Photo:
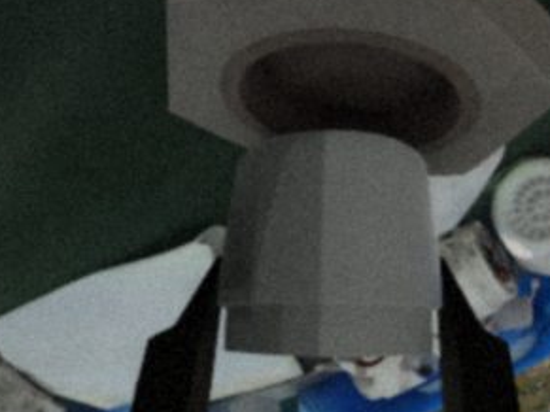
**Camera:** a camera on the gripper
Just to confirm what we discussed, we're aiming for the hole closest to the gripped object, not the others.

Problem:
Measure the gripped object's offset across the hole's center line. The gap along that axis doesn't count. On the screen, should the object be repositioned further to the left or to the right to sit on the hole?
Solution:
It should be repositioned further to the right.

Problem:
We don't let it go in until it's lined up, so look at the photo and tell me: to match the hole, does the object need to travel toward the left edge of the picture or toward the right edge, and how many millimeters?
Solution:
Toward the right edge, 3 mm

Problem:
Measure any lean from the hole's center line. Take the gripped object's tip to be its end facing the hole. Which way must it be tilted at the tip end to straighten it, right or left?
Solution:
right

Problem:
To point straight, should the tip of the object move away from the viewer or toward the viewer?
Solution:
away

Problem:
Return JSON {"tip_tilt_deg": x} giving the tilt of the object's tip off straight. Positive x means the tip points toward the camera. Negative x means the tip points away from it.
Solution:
{"tip_tilt_deg": 3}

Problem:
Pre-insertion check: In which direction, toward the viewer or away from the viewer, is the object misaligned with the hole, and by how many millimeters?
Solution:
Away from the viewer, 23 mm

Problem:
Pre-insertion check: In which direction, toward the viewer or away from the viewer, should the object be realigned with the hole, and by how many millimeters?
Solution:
Toward the viewer, 23 mm

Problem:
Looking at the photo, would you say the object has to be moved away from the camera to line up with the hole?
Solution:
No
